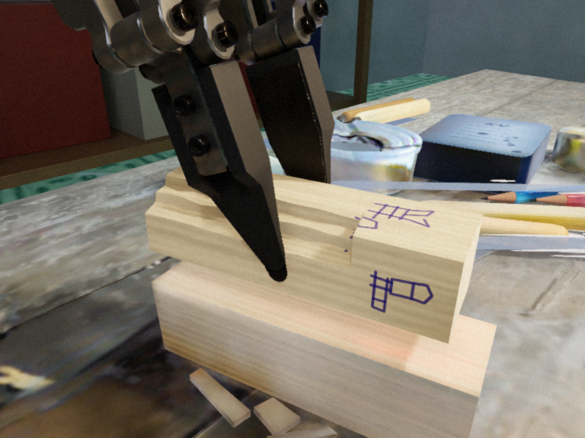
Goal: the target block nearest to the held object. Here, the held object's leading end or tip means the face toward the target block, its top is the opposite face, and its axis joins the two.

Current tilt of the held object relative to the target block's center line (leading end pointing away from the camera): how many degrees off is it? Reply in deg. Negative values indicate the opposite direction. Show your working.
If it were straight, the held object would be seen about 58° from end-on
It's seen about 58° from end-on
Its top leans 58 - 58 = 0°
Answer: 0

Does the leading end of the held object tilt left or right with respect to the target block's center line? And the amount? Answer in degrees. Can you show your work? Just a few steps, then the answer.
Leading end at (299, 266)
20 mm back along its center line: (300, 210)
If it were straight, that would be at (300, 210)
The difference has a component of 0.5 px right
At about 3.29 px/mm, that's 0.5 / 3.29 = 0.2 mm
Its top leans asin(0.2 / 20) = 1° that way, so its leading end points left
Answer: 1 degree left

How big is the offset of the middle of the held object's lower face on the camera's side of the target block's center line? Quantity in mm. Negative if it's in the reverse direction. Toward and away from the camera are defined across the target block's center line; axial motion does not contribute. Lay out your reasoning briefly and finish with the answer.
Leading end at (299, 266), target block at (312, 301)
Gap along the axis ≈ 10.2 mm
Pushed straight on, it lands at (299, 292)
Its miss has a component of 8.5 px away from the camera
Scale that way ≈ 1.8 px/mm
Offset = 8.5 / 1.8 = 4.7 mm
Answer: -4.7
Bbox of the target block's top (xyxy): [150, 241, 498, 398]
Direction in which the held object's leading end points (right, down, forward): [-0.01, 0.90, 0.44]
